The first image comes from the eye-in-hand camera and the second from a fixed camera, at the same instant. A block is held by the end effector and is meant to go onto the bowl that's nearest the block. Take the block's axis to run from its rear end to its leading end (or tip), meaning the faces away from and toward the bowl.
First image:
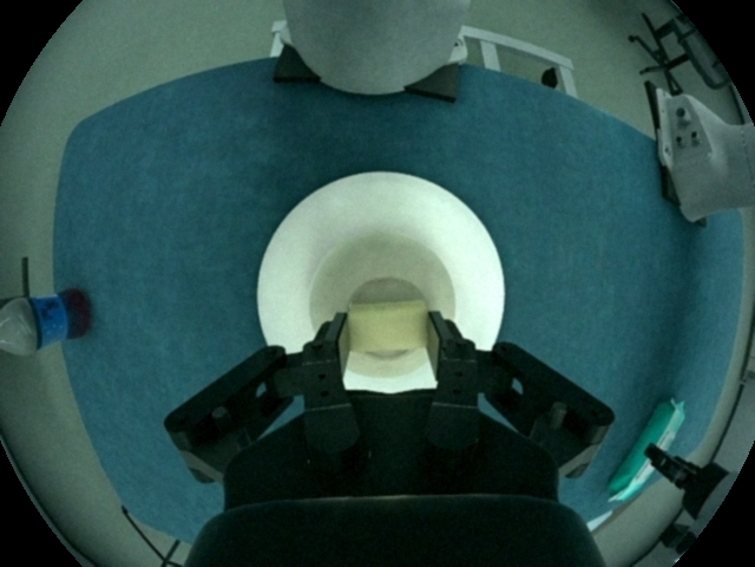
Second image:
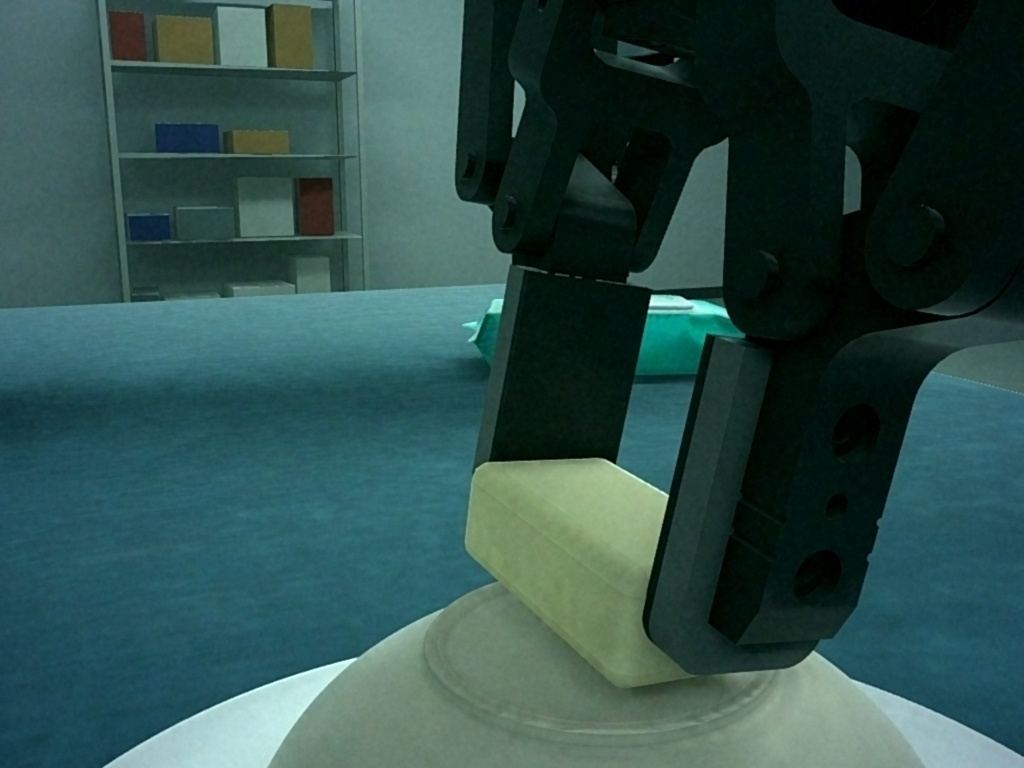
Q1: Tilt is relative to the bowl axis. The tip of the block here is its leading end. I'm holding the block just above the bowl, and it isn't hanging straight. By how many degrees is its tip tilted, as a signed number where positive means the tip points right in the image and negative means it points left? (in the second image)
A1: -7.0°
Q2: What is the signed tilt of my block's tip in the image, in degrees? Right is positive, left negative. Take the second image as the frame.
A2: -7.0°
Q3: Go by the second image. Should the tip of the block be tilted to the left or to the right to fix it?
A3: The tip should be tilted to the right.
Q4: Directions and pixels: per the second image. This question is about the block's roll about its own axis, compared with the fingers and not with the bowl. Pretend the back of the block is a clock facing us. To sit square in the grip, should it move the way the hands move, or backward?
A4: It should move the way the hands move, 3.0°.
